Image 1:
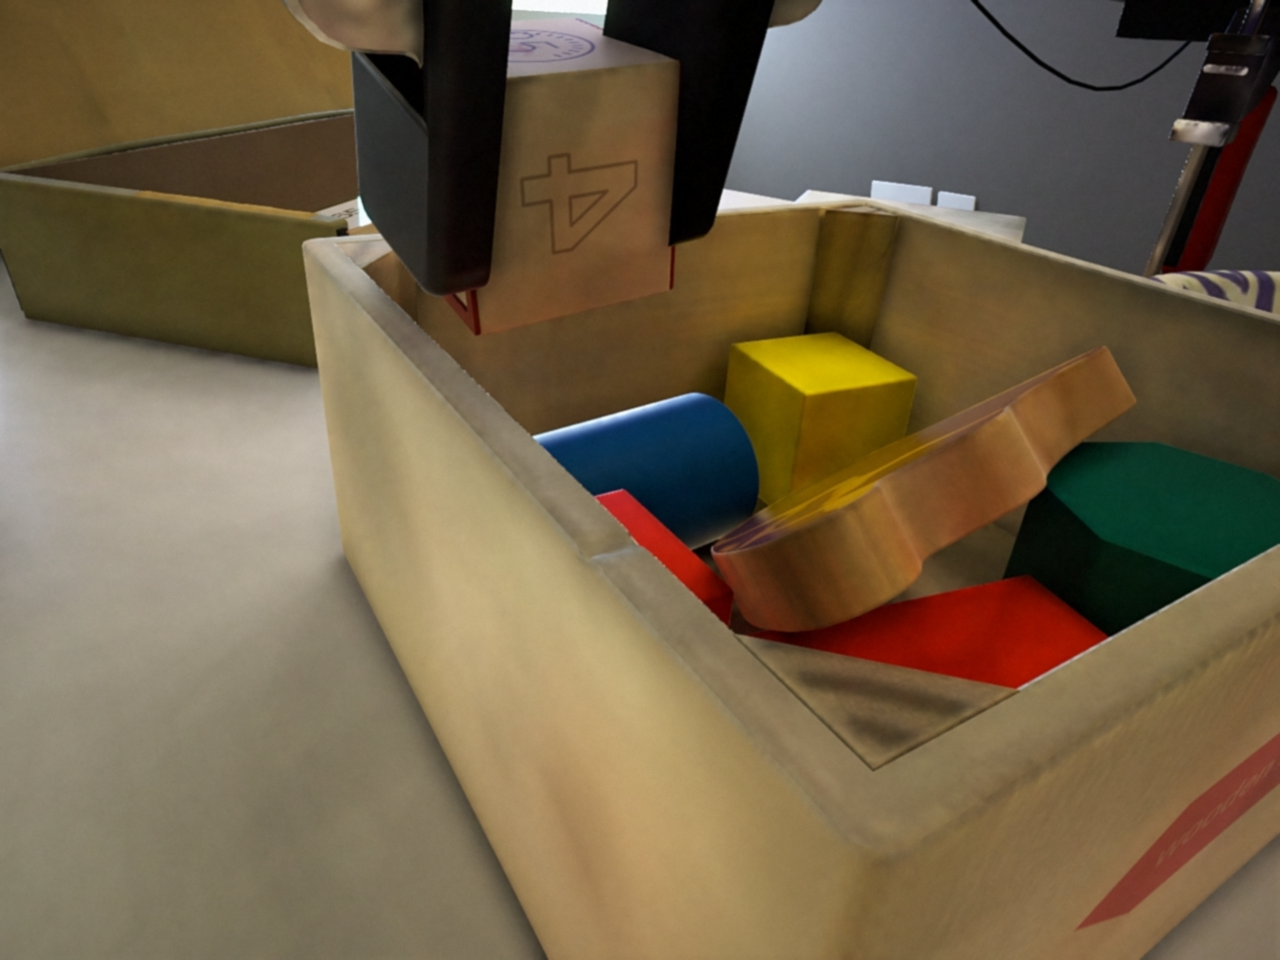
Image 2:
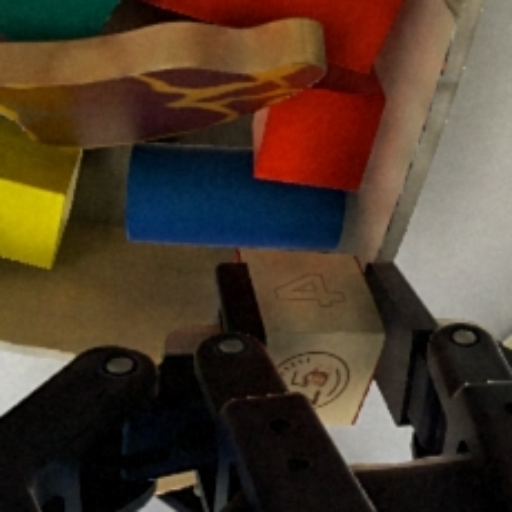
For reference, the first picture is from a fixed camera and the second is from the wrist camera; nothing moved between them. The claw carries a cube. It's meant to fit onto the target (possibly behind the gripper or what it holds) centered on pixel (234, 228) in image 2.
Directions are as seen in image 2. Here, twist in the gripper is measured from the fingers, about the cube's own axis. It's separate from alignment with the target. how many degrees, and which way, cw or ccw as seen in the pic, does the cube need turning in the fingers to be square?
7° ccw
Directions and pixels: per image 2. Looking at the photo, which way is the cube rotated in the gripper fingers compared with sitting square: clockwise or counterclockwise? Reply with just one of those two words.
clockwise
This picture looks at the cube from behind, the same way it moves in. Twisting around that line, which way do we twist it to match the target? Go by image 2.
Counterclockwise.
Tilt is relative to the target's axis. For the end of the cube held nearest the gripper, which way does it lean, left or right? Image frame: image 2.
right
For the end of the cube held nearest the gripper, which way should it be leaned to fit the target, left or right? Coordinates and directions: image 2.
left
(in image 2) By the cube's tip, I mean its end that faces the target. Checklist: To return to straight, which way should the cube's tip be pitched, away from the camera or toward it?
The tip should be pitched 6° toward the camera.
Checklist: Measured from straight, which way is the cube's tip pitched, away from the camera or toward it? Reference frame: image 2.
The tip is pitched 6° away from the camera.
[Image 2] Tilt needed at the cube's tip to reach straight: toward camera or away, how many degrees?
Toward, 6°
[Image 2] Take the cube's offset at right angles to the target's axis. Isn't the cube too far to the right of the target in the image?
Yes
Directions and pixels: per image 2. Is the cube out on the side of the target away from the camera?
No
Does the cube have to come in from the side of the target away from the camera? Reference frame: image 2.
No
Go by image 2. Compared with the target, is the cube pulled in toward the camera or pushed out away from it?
Pulled in
